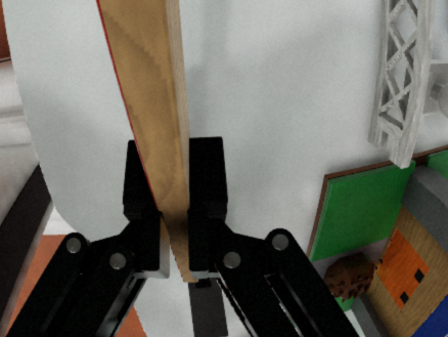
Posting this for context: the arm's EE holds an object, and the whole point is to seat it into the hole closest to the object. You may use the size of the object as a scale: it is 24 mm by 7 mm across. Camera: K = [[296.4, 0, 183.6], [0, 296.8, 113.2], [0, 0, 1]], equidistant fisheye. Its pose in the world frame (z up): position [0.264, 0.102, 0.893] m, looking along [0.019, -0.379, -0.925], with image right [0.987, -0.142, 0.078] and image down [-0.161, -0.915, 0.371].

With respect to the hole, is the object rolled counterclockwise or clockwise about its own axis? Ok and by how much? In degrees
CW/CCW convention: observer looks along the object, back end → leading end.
Clockwise, 6°

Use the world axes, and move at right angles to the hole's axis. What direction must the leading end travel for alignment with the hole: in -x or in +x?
+x

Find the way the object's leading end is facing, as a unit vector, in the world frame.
[-0.03, -0.91, -0.42]

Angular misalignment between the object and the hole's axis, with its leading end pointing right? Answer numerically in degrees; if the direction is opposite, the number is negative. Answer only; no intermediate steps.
+1

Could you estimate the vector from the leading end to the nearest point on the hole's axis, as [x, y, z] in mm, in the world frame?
[5.3, 0.0, -0.6]

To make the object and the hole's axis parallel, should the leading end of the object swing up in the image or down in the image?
Up

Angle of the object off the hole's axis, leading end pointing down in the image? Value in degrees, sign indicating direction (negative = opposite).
+3

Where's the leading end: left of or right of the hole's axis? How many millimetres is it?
Left, 5.1 mm

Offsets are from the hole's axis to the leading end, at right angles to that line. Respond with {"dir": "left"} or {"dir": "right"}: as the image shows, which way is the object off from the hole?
{"dir": "left"}

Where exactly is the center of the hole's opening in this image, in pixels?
(201, 265)

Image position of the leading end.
(190, 258)

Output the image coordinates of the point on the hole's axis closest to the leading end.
(201, 255)

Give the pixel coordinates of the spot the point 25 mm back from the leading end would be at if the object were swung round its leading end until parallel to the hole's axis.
(189, 246)

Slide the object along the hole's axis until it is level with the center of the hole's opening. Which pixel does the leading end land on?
(191, 267)
